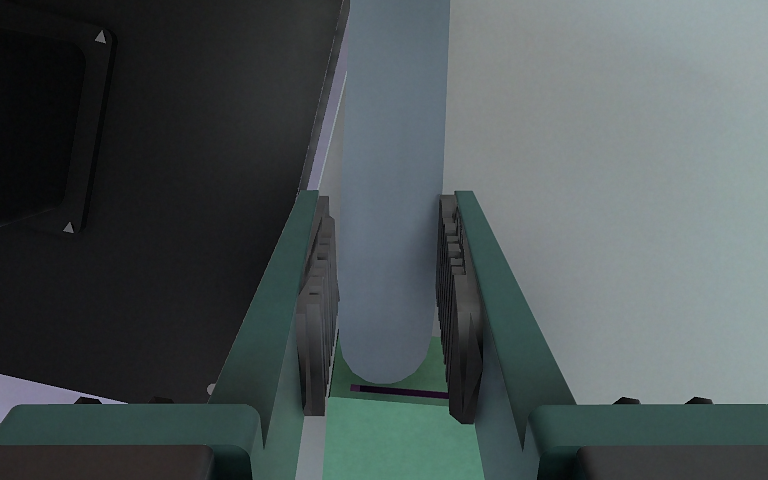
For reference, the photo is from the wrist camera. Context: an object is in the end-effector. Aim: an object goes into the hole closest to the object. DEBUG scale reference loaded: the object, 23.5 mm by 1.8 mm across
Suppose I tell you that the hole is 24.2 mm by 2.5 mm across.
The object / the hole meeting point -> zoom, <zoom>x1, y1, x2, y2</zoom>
<zoom>120, 30, 570, 480</zoom>
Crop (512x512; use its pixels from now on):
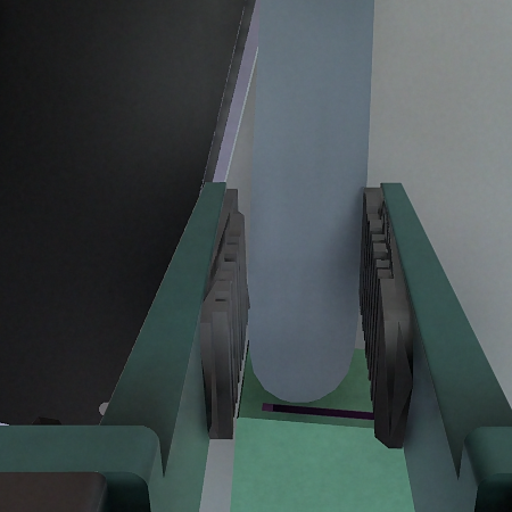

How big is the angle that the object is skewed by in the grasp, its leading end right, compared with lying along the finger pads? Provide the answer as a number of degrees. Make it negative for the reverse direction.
-2

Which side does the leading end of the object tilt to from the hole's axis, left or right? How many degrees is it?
3° right

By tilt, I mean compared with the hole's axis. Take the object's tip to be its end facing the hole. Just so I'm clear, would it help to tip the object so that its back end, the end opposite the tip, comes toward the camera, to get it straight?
No

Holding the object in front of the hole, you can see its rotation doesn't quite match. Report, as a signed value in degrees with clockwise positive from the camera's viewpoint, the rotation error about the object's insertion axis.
-3 degrees

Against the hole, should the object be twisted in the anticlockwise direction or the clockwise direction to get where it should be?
clockwise
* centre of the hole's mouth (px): (324, 412)
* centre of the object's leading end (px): (299, 399)
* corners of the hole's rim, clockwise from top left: (273, 404), (376, 413), (377, 419), (272, 411)
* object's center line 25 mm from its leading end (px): (303, 313)
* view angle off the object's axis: 46°
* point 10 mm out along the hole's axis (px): (329, 376)
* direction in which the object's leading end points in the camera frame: [-0.03, 0.85, 0.53]
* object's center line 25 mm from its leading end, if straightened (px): (310, 304)
